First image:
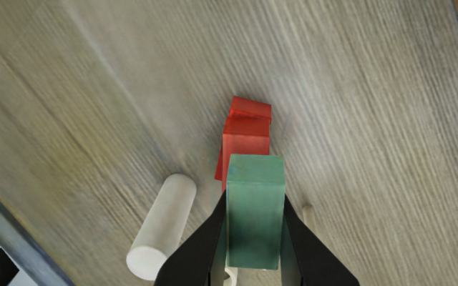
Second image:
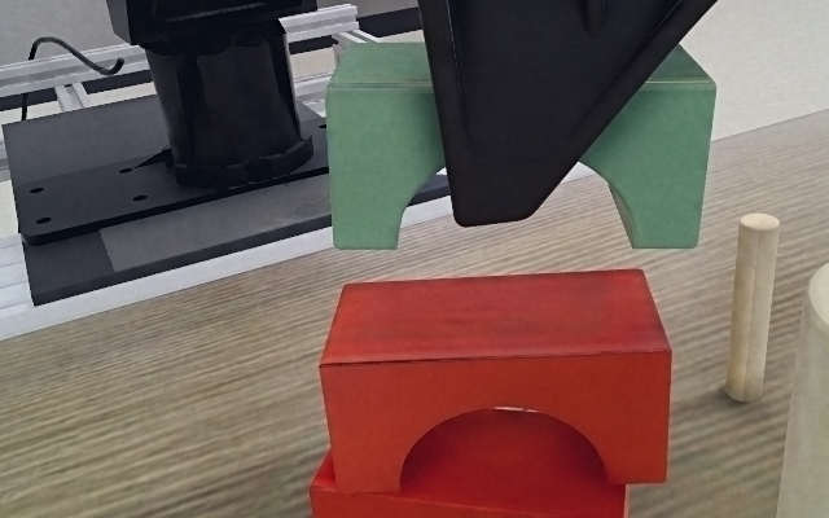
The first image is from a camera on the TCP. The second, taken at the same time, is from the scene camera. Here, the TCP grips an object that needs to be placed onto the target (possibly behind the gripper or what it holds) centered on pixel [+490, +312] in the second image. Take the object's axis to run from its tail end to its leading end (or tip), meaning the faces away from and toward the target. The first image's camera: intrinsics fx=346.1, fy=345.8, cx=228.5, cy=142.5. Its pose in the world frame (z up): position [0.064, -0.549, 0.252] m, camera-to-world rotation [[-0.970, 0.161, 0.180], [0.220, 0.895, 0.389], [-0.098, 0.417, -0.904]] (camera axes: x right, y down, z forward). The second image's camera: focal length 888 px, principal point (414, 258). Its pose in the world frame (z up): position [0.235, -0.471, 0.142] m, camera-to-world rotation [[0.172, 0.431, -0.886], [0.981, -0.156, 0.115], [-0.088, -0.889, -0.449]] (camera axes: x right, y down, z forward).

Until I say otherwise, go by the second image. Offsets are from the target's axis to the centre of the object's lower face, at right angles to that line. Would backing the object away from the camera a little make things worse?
Yes
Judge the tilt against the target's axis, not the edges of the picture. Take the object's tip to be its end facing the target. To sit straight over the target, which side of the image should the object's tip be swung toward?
Right
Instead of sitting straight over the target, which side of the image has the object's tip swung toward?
Left
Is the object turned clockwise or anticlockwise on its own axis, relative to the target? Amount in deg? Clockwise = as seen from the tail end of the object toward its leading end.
0 degrees
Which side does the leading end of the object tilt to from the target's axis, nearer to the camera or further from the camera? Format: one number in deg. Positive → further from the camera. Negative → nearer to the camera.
0
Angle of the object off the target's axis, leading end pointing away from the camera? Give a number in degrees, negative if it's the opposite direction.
0
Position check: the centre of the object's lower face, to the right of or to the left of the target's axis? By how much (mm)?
4.3 mm right
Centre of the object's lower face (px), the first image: (255, 197)
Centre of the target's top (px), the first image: (244, 177)
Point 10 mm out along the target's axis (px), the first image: (243, 185)
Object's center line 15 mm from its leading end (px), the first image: (254, 213)
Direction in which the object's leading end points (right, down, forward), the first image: [0.09, -0.47, 0.88]
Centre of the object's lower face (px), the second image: (509, 214)
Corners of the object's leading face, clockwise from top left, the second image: (353, 185), (662, 183), (698, 250), (333, 251)
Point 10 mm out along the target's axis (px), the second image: (488, 264)
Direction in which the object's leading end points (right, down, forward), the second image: [0.03, 0.89, 0.45]
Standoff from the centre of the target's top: 16.0 mm
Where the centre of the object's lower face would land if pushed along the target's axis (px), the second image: (513, 291)
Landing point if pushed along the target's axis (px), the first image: (255, 183)
